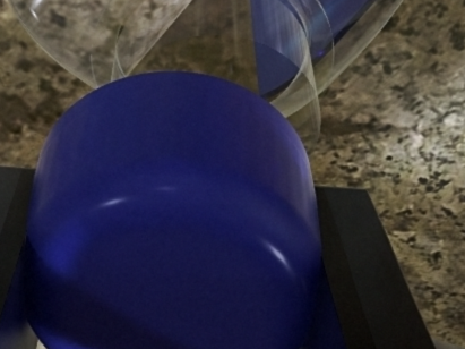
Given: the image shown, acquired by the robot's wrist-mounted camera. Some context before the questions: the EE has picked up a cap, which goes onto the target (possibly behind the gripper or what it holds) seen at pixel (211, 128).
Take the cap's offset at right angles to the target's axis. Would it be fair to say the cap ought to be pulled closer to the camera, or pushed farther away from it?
pulled

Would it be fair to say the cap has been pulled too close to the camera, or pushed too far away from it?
pushed

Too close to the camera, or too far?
Too far.

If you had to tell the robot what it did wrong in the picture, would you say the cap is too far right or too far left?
I'd say it's too far left.

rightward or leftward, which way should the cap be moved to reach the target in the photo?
rightward

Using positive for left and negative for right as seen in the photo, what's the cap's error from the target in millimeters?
+4.5 mm

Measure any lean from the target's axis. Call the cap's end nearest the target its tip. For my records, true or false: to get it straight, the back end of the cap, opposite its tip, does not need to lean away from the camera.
False

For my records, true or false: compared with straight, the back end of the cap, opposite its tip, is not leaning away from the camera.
True
